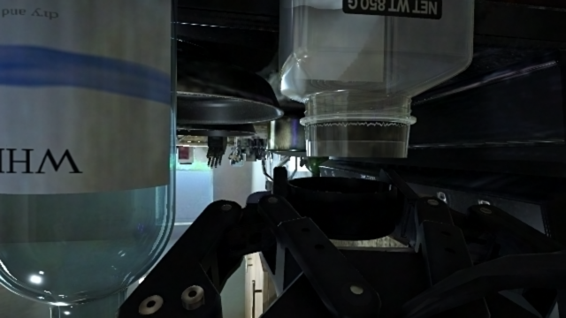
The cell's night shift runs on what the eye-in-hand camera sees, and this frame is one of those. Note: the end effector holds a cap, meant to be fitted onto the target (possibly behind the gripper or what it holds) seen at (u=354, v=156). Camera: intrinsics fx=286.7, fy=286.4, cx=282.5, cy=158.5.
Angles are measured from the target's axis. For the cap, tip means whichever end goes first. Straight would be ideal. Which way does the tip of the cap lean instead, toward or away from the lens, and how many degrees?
Toward the lens, 3°
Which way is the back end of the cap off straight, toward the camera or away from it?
Away from the camera, by 3°.
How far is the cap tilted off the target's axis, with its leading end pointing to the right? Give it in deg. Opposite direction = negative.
1
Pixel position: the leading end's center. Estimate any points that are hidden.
(339, 183)
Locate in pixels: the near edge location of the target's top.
(356, 157)
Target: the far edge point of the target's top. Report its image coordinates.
(353, 156)
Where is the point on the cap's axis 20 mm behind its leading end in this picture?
(338, 222)
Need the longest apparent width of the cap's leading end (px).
111 px
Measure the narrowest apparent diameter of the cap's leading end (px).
16 px
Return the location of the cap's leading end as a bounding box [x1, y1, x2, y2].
[286, 176, 397, 193]
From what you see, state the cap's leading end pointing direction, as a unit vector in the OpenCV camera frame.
[0.02, -1.00, -0.07]
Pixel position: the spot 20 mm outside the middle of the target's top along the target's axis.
(353, 196)
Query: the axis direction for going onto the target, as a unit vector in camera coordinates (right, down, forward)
[0.02, -1.00, -0.02]
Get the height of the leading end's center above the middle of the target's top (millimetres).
14 mm
